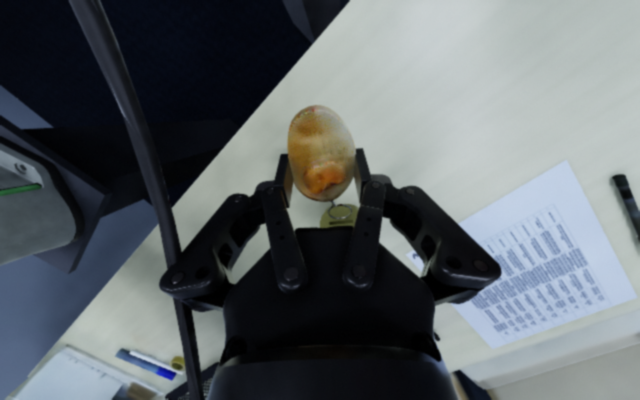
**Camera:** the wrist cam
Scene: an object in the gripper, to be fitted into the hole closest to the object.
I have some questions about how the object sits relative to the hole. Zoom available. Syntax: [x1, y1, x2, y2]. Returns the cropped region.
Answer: [280, 160, 380, 260]
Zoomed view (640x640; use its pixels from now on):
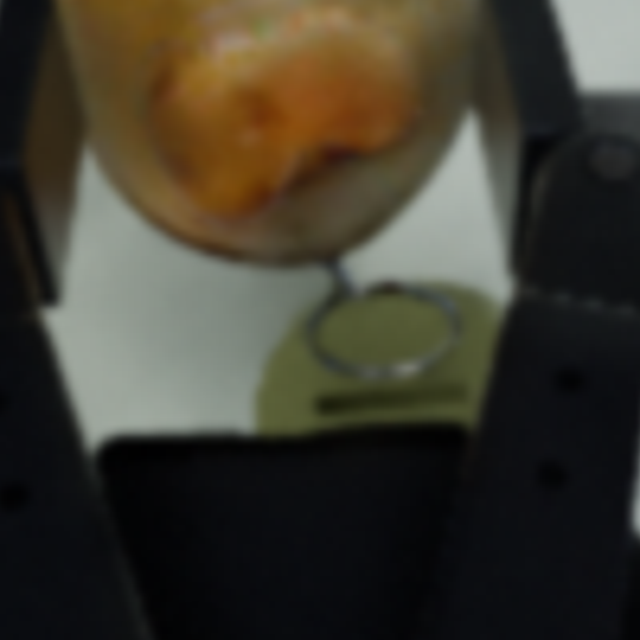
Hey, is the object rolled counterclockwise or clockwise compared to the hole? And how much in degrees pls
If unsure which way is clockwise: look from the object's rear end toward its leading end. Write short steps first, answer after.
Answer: Across its leading end, its midline runs from x=355, y=379 to x=422, y=372
Matched to the hole, that would run from x=355, y=378 to x=423, y=373
So it's rolled about 1° counterclockwise
Answer: 1° counterclockwise
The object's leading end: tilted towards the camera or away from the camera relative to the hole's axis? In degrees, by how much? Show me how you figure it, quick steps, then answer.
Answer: If it were straight, the object would be seen about 33° from end-on
It's seen about 33° from end-on
Its rear end leans 33 - 33 = 0°
Answer: 0°
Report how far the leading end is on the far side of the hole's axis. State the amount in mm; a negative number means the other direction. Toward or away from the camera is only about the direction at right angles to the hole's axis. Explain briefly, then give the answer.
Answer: Leading end at x=389, y=375, hole at x=392, y=399
Gap along the axis ≈ 11.5 mm
Pushed straight in, it lands at x=394, y=410
Its miss has a component of 11.3 px towards the camera
Scale that way ≈ 4.81 px/mm
Offset = 11.3 / 4.81 = 2.3 mm
Answer: -2.3
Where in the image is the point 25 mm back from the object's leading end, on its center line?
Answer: x=377, y=288
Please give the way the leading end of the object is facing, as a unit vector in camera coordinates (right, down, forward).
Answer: [0.15, 0.62, 0.77]
